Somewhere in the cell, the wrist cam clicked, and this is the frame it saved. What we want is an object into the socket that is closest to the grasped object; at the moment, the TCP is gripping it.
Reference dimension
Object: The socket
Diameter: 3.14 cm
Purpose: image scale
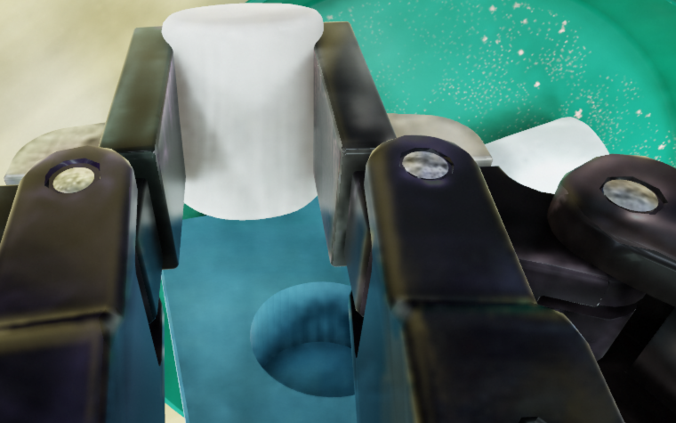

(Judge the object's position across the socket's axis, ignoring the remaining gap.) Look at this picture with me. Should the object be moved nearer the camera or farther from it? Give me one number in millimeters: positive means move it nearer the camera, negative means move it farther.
+6.3 mm
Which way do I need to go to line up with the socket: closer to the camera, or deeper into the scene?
Closer to the camera.
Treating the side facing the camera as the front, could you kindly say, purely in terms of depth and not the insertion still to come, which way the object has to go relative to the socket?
Toward the front
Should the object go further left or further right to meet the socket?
right
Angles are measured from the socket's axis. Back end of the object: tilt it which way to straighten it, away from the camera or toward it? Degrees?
Toward the camera, 5°
